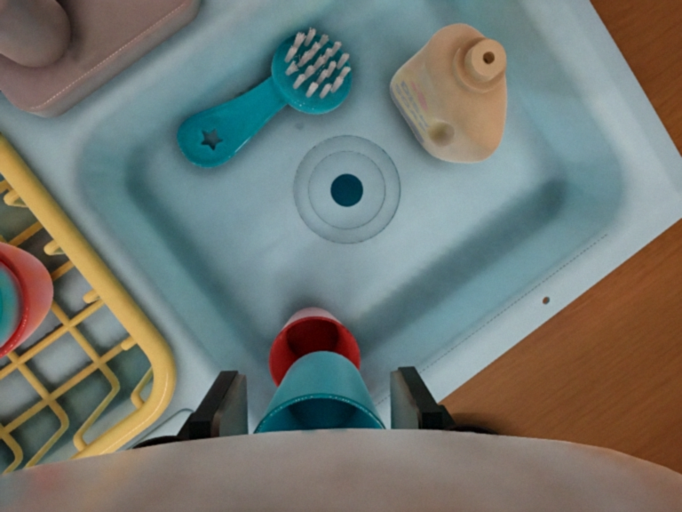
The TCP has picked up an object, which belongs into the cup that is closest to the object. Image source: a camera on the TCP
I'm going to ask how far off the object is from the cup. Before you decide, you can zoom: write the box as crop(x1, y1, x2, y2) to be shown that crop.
crop(250, 300, 410, 460)
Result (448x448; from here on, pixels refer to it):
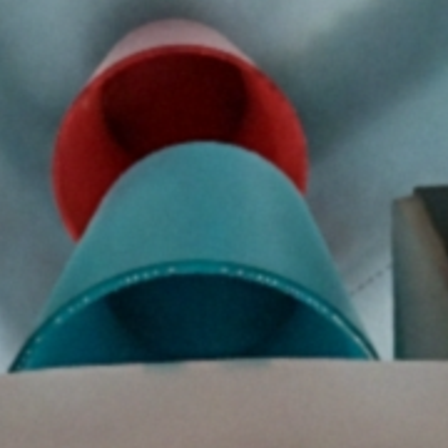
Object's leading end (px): (203, 251)
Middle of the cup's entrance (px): (181, 170)
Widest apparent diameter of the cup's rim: 241 px
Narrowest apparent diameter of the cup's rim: 231 px
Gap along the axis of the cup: 38.1 mm
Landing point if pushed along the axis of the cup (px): (193, 171)

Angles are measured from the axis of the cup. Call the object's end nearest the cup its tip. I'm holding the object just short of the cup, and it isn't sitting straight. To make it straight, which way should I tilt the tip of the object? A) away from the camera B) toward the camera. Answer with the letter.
A

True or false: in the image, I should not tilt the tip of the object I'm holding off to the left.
False

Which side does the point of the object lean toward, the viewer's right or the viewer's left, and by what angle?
The viewer's right, 3°
